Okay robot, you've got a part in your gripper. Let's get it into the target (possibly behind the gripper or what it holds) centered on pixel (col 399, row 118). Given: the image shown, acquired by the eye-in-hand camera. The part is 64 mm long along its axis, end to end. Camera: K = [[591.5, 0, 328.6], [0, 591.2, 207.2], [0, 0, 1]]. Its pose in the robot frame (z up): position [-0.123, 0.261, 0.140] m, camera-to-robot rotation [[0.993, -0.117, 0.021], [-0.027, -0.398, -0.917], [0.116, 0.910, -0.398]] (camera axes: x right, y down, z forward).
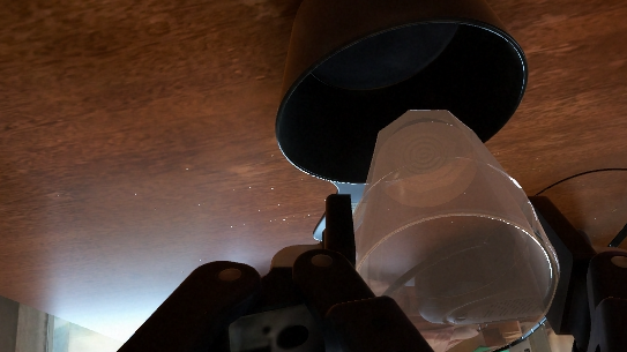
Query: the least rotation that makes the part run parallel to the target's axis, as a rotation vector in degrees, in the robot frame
[29, 6, 0]
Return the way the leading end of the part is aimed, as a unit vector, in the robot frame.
[0.10, -0.49, -0.87]
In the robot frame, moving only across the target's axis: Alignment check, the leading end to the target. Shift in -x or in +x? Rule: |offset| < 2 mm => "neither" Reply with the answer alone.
-x
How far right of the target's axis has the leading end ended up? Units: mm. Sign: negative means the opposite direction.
5.4
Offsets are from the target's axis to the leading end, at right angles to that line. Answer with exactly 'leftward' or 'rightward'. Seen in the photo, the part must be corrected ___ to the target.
leftward
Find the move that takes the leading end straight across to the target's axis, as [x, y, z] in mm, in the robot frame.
[-6.0, 2.8, 0.0]
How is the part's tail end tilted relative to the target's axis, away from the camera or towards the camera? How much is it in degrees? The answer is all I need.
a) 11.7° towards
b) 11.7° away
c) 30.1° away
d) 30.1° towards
d
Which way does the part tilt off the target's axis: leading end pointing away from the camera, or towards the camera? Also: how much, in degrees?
30.1° away
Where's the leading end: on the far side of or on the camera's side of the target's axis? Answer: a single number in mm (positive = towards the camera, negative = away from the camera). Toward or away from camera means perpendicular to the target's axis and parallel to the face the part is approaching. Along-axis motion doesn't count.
-3.9
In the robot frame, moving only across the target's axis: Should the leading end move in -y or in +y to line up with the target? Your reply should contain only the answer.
+y
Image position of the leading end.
(423, 152)
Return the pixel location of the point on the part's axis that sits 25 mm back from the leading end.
(432, 198)
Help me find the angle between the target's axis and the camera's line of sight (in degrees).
59.2
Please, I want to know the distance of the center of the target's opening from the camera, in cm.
19.8 cm
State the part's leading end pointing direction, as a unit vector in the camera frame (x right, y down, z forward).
[0.02, -0.60, 0.80]
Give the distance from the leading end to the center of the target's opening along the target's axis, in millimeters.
12.0
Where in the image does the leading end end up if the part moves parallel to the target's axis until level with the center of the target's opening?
(416, 121)
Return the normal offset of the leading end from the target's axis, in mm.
6.6
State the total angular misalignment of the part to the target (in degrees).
30.1
